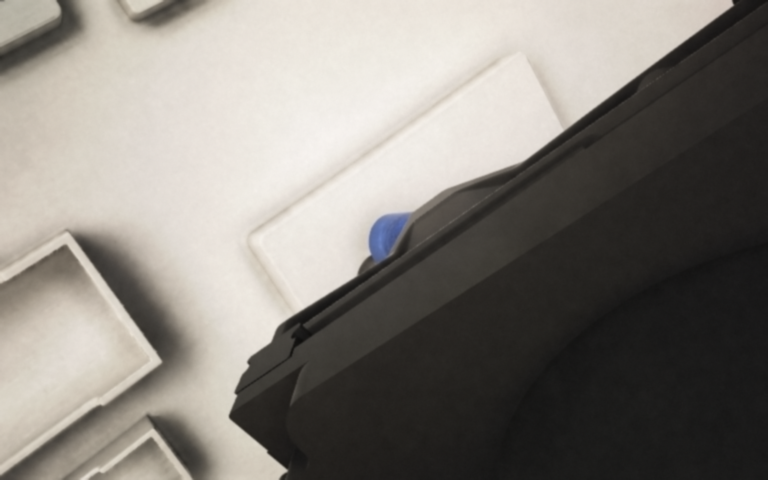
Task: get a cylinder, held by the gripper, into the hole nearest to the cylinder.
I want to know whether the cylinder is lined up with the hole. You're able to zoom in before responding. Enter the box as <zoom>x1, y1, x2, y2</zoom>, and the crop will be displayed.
<zoom>220, 100, 470, 350</zoom>
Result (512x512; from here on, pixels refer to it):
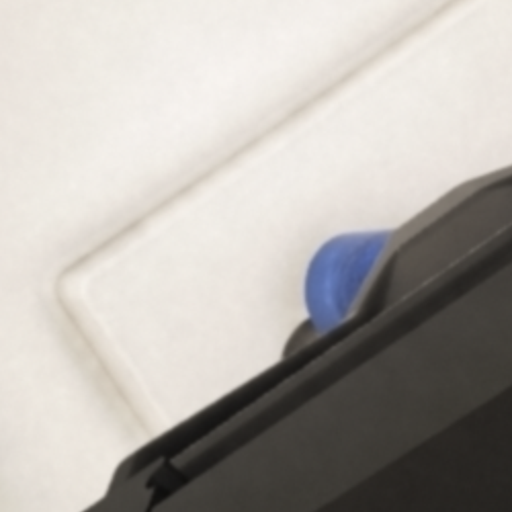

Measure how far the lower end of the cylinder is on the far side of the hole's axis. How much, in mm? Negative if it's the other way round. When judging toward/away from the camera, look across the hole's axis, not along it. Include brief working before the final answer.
Leading end at (353, 291), hole at (334, 369)
Gap along the axis ≈ 9.6 mm
Pushed straight in, it lands at (323, 289)
Its miss has a component of 18.8 px to the near side
Scale that way ≈ 6.39 px/mm
Offset = 18.8 / 6.39 = 2.9 mm
Final answer: -2.9

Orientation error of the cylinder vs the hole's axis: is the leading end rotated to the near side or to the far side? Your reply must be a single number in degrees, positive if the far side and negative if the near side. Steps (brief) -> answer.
Leading end at (353, 291)
10 mm back along its center line: (387, 291)
If it were straight, that would be at (387, 292)
The difference has a component of 0.4 px to the near side
At about 6.89 px/mm, that's 0.4 / 6.89 = 0.1 mm
Its tail end leans asin(0.1 / 10) = 1° that way, so its leading end points to the far side
Final answer: 1

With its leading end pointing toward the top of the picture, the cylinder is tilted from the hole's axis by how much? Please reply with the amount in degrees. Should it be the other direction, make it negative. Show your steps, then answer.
Leading end at (353, 291)
10 mm back along its center line: (387, 291)
If it were straight, that would be at (387, 292)
The difference has a component of 1.7 px toward the top of the picture
At about 7.75 px/mm, that's 1.7 / 7.75 = 0.2 mm
Its tail end leans asin(0.2 / 10) = 1° that way, so its leading end points toward the bottom of the picture
Final answer: -1

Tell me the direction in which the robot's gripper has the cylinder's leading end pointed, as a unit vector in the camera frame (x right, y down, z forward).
[-0.42, 0.01, 0.91]

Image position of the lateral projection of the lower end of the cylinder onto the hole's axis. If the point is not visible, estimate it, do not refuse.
(364, 374)
